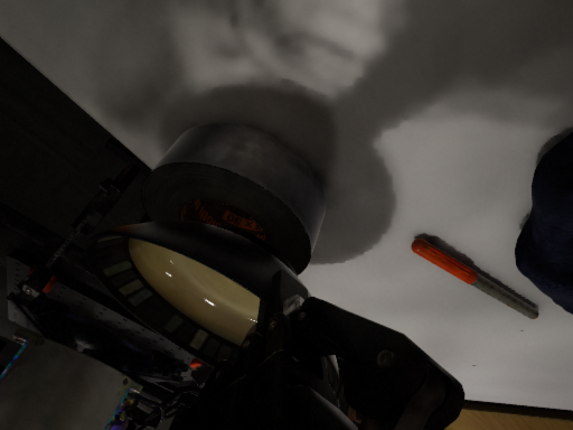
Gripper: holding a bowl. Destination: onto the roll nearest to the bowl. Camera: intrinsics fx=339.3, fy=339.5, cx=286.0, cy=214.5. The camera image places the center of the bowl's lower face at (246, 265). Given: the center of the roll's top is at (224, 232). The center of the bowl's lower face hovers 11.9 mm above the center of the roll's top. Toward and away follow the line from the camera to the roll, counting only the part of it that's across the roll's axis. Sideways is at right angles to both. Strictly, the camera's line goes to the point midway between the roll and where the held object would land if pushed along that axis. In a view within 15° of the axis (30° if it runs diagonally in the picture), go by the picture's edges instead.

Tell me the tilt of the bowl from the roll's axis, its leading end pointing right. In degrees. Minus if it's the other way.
7

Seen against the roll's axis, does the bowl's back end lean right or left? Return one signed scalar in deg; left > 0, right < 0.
7

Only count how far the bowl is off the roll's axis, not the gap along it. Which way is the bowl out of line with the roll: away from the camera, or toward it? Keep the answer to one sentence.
It is out of line away from the camera.

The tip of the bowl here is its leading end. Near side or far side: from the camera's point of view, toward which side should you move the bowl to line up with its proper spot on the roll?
Near side

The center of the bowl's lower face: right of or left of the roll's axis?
Right

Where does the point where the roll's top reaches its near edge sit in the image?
(246, 177)

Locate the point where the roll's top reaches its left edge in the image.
(140, 192)

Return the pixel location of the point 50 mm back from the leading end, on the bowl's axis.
(215, 317)

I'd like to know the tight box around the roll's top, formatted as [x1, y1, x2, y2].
[140, 163, 310, 282]

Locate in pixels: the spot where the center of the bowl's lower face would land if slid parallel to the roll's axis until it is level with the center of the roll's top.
(251, 254)
